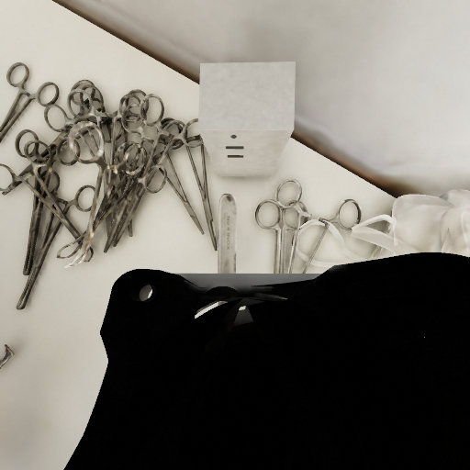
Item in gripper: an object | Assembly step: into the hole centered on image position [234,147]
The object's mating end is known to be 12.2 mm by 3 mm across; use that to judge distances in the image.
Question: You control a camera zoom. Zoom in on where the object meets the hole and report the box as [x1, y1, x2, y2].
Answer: [150, 110, 300, 260]
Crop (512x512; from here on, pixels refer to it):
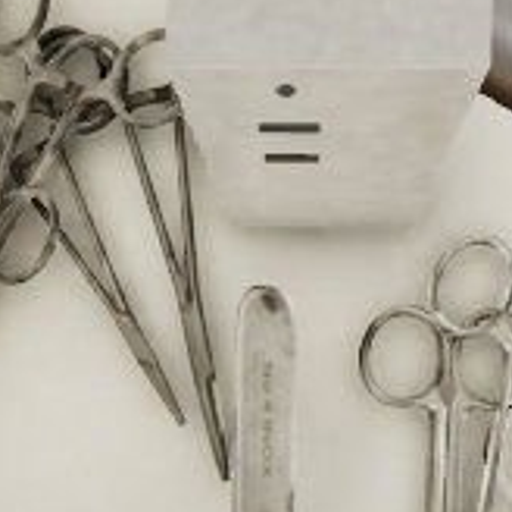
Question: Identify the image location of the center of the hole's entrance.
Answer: (289, 128)
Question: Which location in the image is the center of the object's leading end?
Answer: (266, 287)
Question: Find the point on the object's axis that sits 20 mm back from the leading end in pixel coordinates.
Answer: (264, 385)
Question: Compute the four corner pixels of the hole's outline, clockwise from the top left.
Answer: (256, 122), (320, 123), (320, 133), (258, 133)
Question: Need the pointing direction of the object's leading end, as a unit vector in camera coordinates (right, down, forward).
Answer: [0.01, -1.00, 0.09]
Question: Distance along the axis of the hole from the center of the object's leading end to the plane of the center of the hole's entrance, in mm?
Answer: 34 mm
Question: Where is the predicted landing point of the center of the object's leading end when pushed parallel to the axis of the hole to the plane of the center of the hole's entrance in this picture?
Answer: (271, 120)
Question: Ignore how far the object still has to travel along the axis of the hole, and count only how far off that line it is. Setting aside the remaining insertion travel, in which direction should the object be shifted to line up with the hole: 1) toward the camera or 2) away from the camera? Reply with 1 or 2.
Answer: 2
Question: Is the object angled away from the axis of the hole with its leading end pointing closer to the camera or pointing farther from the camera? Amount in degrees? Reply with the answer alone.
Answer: 4 degrees farther
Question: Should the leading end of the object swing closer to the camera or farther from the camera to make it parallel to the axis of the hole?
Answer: closer
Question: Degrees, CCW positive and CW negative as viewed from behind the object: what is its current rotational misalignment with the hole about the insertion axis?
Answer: -18°
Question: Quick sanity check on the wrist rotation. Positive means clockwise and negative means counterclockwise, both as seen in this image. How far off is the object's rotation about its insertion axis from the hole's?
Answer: 18°
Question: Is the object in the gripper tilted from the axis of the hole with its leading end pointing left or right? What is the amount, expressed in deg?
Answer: 1 degree left
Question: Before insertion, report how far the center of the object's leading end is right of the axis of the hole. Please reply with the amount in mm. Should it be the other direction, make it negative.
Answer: -4
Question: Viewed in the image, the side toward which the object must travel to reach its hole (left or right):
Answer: Right
